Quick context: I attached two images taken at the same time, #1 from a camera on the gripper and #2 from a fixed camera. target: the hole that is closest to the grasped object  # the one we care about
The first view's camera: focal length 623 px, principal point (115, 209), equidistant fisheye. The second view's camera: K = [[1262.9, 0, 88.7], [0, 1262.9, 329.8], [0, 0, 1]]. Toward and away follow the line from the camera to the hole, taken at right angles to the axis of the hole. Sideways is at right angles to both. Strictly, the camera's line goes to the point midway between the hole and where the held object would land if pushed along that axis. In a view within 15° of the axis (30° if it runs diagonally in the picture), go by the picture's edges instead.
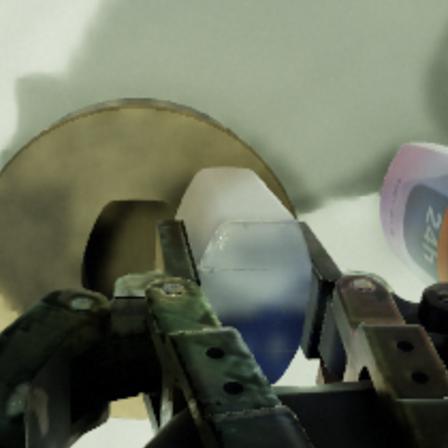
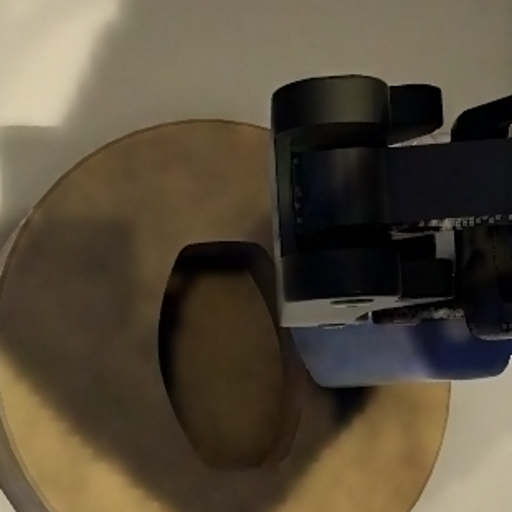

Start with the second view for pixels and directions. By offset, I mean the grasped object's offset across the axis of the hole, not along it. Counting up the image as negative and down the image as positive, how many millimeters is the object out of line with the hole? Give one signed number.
-4.1 mm
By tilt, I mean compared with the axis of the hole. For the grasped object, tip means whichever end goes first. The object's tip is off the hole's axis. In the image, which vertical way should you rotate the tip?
Down
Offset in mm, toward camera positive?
-27.6 mm
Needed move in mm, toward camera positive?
27.6 mm
